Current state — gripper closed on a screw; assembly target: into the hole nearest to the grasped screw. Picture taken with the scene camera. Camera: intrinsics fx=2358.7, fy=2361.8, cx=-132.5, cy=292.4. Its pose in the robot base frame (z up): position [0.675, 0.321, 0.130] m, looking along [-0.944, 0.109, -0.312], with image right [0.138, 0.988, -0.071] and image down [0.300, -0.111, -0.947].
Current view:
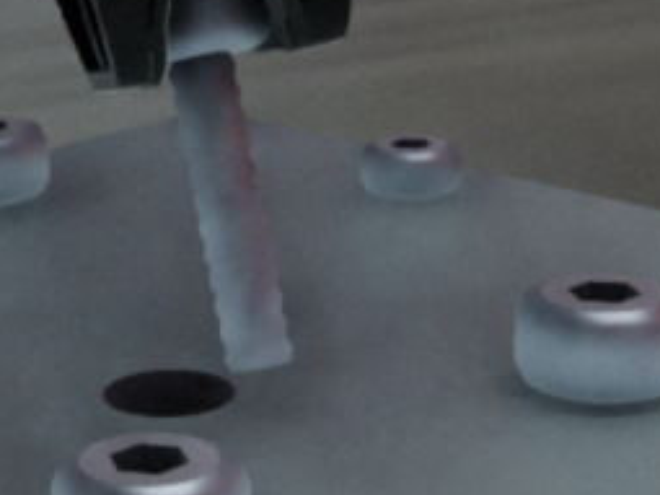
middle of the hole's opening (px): (168, 393)
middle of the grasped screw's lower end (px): (261, 367)
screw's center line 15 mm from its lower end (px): (220, 165)
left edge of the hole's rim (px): (101, 394)
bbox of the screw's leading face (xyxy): [227, 360, 295, 373]
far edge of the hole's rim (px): (169, 369)
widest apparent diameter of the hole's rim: 133 px
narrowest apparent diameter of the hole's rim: 47 px
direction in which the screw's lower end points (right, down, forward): [0.19, 0.98, -0.01]
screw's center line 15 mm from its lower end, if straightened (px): (256, 168)

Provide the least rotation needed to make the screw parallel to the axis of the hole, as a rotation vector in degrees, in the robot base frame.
[-5, 19, 0]

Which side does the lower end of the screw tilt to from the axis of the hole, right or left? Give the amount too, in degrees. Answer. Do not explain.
10° right

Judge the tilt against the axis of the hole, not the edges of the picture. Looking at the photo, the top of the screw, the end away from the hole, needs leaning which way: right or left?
right

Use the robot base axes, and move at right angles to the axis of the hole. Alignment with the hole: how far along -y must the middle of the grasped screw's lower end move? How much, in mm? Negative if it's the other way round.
5.5

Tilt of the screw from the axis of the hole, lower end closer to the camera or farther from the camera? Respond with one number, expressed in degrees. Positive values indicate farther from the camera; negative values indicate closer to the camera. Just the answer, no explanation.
-17

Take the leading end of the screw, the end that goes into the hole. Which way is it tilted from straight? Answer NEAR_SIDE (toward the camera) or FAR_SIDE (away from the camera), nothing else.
NEAR_SIDE

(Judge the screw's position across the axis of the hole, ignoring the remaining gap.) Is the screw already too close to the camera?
Yes
